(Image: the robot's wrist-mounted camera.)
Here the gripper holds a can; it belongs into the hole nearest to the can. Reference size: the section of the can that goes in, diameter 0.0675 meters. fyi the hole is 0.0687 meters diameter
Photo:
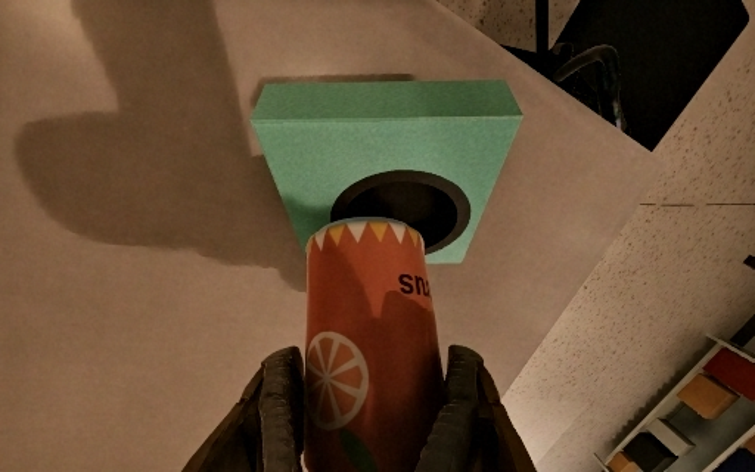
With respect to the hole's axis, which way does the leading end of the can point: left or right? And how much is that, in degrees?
left, 4°

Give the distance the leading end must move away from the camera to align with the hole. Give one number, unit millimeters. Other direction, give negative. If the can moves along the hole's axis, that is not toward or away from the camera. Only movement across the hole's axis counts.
0

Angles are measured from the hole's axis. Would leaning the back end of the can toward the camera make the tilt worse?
No

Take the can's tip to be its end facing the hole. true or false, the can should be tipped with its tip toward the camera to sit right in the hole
false

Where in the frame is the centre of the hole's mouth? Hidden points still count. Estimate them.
(400, 222)

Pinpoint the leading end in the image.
(364, 235)

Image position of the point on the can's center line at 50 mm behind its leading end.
(370, 322)

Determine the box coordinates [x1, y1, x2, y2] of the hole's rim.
[343, 181, 457, 253]

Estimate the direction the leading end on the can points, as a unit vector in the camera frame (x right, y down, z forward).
[-0.08, -0.92, 0.38]

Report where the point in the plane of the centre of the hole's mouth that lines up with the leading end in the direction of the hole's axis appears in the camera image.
(364, 223)

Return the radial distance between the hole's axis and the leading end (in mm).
21 mm
